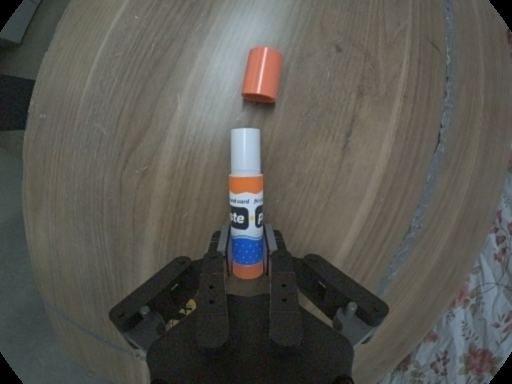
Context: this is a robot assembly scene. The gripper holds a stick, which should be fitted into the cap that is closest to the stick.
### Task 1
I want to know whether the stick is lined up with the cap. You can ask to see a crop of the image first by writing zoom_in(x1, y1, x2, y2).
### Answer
zoom_in(150, 60, 340, 250)
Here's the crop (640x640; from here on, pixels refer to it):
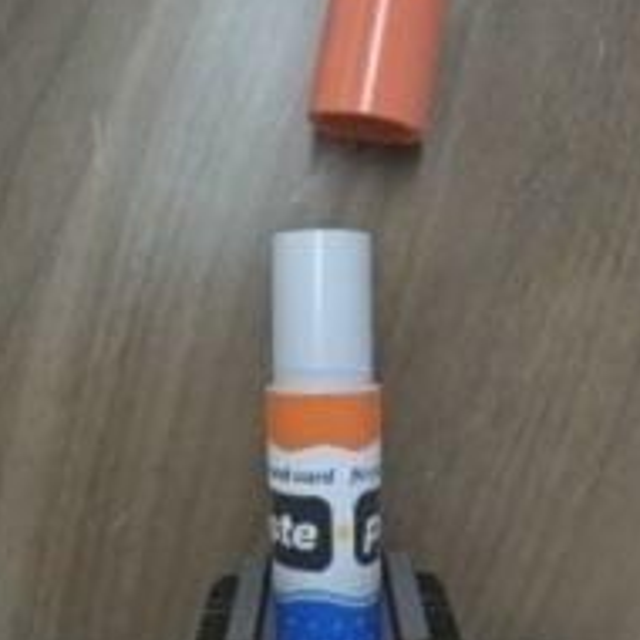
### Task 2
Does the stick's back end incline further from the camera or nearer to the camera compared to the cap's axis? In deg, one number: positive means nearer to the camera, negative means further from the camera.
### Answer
4
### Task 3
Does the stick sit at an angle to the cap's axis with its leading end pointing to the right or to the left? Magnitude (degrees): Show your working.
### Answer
Leading end at [321, 236]
50 mm back along its center line: [324, 472]
If it were straight, that would be at [286, 466]
The difference has a component of 38.4 px to the right
At about 4.62 px/mm, that's 38.4 / 4.62 = 8.3 mm
Its back end leans asin(8.3 / 50) = 10° that way, so its leading end points to the left
Answer: Left, 10 degrees
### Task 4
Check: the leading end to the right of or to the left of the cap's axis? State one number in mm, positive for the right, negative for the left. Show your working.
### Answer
Leading end at [321, 236], cap at [365, 128]
Gap along the axis ≈ 24.5 mm
Pushed straight in, it lands at [340, 124]
Its miss has a component of 25.1 px to the left
Scale that way ≈ 4.79 px/mm
Offset = 25.1 / 4.79 = 5.2 mm
Answer: -5.2
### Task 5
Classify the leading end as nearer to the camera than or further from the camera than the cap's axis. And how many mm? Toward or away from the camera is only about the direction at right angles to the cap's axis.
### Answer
Hard to tell from this view: probably between 4.0 mm nearer and 10.0 mm further. I'd look again from closer, or from another side.
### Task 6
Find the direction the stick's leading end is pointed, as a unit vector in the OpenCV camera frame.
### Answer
[-0.01, -0.99, -0.17]
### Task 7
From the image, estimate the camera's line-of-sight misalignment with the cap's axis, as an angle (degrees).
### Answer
77 degrees
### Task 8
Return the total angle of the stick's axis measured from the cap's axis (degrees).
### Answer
10 degrees
